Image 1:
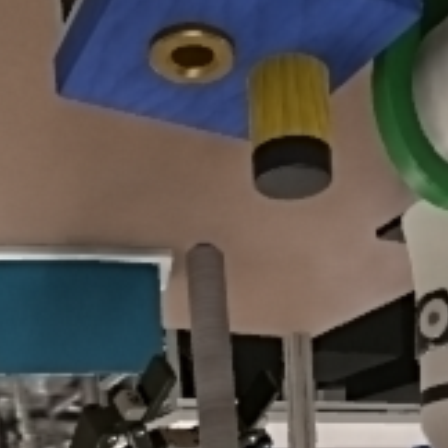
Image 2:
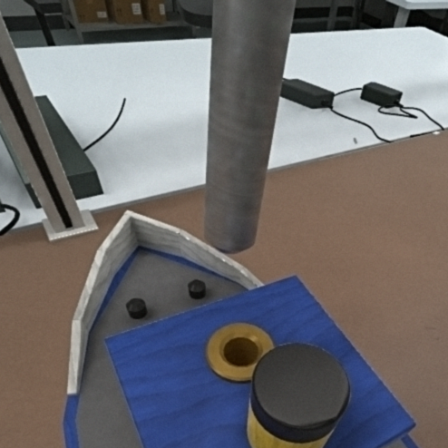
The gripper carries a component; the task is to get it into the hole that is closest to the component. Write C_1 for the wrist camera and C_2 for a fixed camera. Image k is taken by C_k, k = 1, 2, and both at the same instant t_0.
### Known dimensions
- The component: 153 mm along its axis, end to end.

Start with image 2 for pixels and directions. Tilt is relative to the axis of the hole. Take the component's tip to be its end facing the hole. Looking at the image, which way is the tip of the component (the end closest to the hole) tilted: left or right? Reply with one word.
left
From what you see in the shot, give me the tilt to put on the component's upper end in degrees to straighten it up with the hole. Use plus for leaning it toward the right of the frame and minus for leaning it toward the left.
-6°
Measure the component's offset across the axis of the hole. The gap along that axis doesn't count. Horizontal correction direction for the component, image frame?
right
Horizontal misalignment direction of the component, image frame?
left
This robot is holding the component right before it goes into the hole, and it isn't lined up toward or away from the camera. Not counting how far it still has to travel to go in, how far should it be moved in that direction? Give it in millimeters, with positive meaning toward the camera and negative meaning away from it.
-3 mm
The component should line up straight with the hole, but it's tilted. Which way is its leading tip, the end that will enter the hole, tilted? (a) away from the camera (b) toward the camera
b
